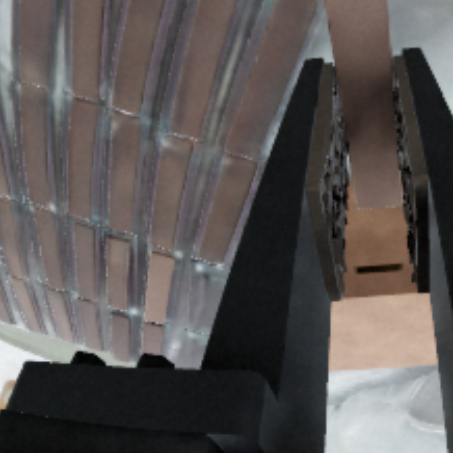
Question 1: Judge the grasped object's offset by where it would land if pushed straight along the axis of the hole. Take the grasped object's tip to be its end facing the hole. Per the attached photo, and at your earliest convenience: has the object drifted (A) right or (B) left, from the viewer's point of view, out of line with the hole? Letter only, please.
A
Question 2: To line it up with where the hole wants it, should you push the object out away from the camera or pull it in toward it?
Push out
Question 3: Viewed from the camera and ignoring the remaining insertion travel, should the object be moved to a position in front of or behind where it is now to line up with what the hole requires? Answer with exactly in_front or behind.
behind
